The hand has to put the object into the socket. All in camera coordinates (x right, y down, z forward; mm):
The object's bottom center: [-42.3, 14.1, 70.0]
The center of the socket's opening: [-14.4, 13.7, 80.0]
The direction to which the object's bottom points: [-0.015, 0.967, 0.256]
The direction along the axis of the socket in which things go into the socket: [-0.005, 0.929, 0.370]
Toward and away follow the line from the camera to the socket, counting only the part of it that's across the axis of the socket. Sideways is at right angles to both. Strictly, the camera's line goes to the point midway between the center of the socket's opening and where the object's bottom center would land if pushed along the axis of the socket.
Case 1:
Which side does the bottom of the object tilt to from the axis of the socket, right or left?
Left
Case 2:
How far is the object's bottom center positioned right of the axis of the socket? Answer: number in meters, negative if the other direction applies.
-0.0294
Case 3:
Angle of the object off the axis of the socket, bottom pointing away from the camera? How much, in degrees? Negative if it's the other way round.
-6
